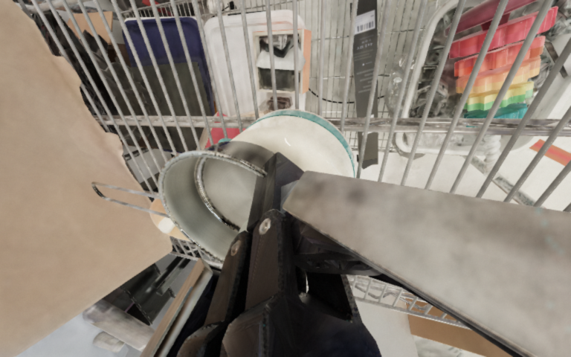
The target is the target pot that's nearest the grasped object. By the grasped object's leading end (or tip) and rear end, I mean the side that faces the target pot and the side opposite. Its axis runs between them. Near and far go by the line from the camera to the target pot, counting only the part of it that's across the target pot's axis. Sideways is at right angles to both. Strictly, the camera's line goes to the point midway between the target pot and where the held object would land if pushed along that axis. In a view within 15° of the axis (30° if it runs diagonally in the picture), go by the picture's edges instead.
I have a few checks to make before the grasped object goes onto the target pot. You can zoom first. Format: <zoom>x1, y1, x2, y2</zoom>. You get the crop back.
<zoom>130, 0, 470, 340</zoom>
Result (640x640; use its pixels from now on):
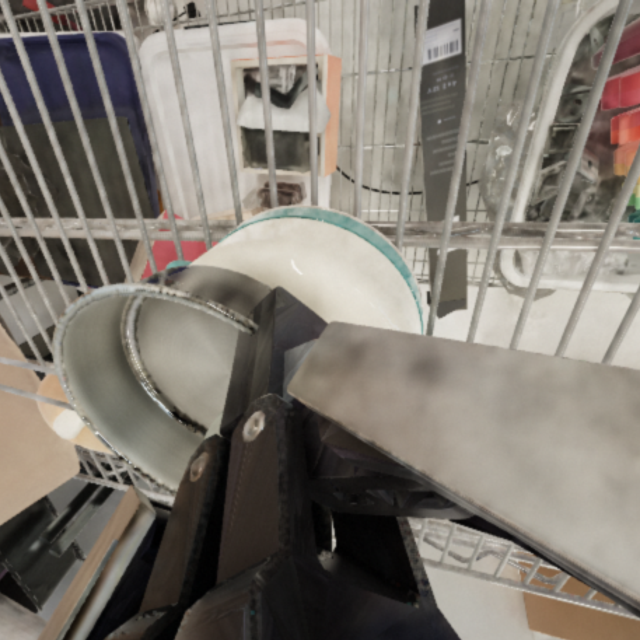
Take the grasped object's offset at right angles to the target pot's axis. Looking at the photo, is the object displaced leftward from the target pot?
Yes
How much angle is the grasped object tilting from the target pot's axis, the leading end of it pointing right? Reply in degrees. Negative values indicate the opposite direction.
0.2
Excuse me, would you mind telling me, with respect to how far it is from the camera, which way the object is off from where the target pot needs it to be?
Too near the camera
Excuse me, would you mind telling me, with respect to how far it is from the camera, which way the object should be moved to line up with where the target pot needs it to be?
Farther from the camera
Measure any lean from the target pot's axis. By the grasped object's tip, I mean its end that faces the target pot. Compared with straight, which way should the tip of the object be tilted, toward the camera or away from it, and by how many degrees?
Away from the camera, 3.1°
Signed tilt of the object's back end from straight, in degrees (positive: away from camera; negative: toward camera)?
+3.1°
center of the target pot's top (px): (274, 387)
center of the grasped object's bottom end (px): (231, 370)
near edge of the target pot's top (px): (337, 289)
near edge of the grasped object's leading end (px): (273, 284)
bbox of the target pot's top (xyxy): [159, 266, 406, 472]
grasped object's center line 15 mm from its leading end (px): (212, 398)
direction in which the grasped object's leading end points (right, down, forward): [0.30, -0.56, 0.78]
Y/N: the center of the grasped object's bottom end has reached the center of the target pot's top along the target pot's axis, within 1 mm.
no
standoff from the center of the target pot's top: 14.0 mm
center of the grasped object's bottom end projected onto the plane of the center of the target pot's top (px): (245, 350)
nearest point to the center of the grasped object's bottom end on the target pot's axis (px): (263, 409)
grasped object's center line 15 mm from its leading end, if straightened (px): (213, 397)
